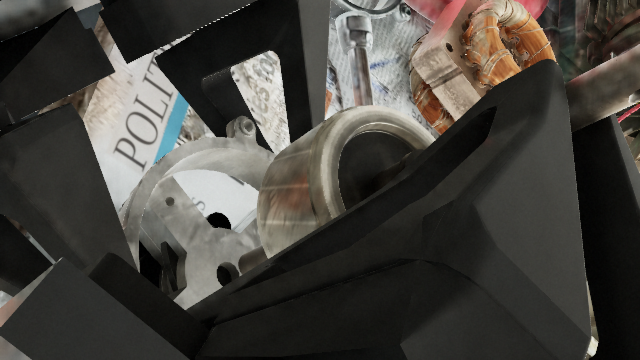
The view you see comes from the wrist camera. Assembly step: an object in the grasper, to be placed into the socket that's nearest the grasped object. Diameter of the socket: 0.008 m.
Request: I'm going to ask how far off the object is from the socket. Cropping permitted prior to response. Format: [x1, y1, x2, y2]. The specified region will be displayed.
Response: [180, 220, 300, 340]
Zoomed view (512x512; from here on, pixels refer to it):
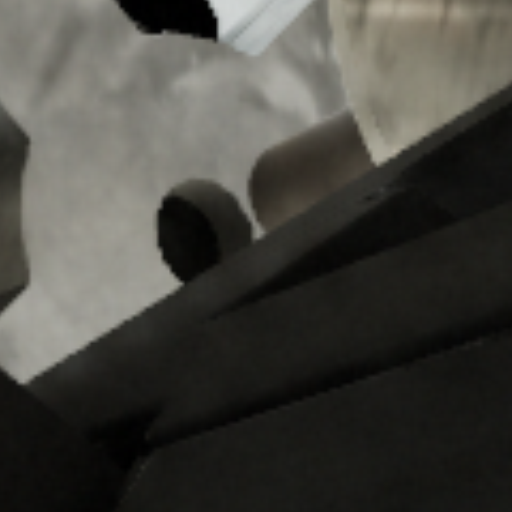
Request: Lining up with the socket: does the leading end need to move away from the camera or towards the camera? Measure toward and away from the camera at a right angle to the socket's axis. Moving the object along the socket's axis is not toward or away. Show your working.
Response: Leading end at [297, 195], socket at [205, 236]
Gap along the axis ≈ 6.5 mm
Pushed straight in, it lands at [243, 219]
Its miss has a component of 41.5 px away from the camera
Scale that way ≈ 11.25 px/mm
Offset = 41.5 / 11.25 = 3.7 mm
Answer: towards
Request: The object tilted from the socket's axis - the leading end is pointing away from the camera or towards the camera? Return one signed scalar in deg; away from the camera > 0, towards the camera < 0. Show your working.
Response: If it were straight, the object would be seen about 40° from end-on
It's seen about 33° from end-on
Its tail end leans 40 - 33 = 7° towards the camera, so its leading end points away from the camera
Answer: 7
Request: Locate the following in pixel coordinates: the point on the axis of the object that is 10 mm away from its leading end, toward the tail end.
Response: [371, 158]
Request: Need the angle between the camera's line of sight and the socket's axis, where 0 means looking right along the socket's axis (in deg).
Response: 38°
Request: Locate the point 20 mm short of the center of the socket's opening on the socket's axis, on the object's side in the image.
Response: [380, 159]
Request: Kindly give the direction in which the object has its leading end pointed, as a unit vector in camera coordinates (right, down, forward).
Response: [-0.57, 0.34, 0.75]
